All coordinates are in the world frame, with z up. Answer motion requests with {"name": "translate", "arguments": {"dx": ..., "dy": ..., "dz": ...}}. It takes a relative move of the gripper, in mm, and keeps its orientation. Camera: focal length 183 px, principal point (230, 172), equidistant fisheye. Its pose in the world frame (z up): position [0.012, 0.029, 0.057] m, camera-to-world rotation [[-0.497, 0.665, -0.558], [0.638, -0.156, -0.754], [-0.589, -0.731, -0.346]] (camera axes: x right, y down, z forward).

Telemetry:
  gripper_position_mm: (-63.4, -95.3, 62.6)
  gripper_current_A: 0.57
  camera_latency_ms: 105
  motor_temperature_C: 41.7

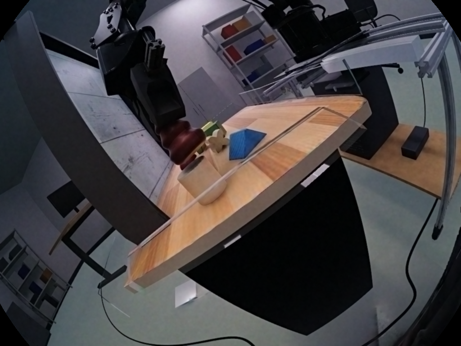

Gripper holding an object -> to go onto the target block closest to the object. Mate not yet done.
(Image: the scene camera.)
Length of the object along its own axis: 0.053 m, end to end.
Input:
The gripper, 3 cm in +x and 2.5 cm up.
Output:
{"name": "translate", "arguments": {"dx": 30.0, "dy": 0.0, "dz": 25.0}}
